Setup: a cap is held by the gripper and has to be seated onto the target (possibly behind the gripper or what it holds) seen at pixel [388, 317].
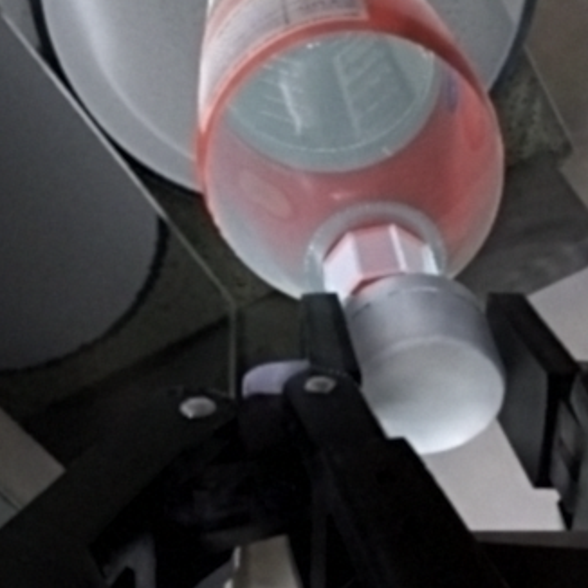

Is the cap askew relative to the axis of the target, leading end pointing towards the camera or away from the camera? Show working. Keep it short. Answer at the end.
Leading end at (408, 332)
20 mm back along its center line: (427, 401)
If it were straight, that would be at (426, 398)
The difference has a component of 3.6 px away from the camera
At about 4.0 px/mm, that's 3.6 / 4.0 = 0.9 mm
Its back end leans asin(0.9 / 20) = 3° that way, so its leading end points towards the camera
Answer: Towards
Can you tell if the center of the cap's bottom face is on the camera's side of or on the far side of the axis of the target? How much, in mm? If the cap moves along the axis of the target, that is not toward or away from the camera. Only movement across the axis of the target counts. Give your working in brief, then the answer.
Leading end at (408, 332), target at (388, 317)
Gap along the axis ≈ 3.5 mm
Pushed straight on, it lands at (405, 322)
Its miss has a component of 8.4 px away from the camera
Scale that way ≈ 3.79 px/mm
Offset = 8.4 / 3.79 = 2.2 mm
Answer: Far side, 2.2 mm
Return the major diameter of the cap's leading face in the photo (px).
152 px
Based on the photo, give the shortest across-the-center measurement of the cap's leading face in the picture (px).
113 px
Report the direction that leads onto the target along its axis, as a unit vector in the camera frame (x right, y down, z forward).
[-0.01, -0.51, 0.86]
